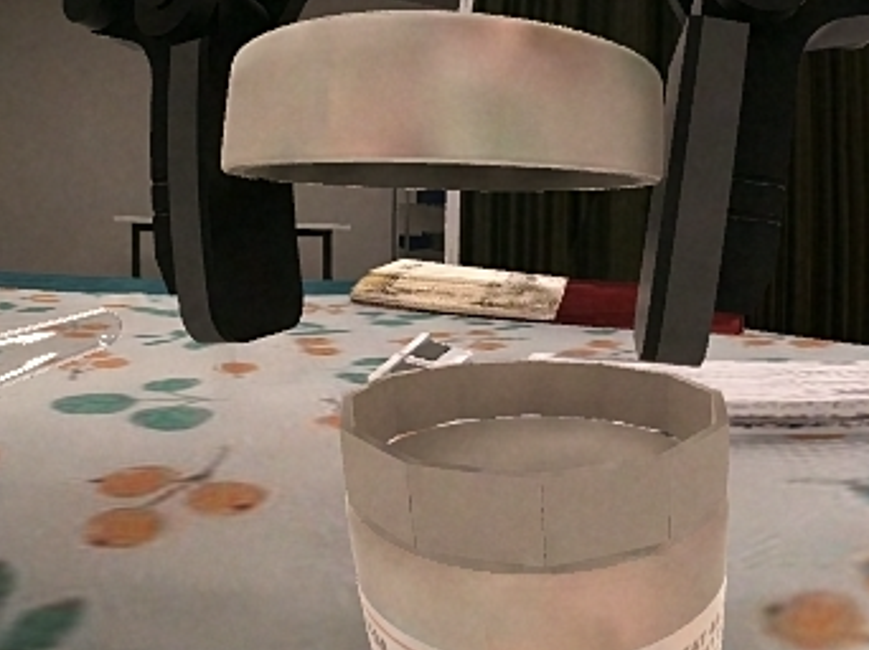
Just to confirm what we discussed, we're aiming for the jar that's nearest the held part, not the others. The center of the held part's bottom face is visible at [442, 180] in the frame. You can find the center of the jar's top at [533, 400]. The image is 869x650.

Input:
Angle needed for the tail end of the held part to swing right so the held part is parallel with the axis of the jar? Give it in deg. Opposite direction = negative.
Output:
0

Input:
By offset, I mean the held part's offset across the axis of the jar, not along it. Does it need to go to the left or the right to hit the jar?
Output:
right

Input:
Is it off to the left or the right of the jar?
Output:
left

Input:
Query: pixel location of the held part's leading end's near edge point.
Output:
[418, 159]

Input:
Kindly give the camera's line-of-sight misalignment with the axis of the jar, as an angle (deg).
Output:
74°

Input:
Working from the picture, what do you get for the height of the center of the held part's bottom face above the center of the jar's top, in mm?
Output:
27 mm

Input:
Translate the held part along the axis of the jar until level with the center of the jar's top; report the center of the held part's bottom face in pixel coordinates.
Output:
[444, 395]
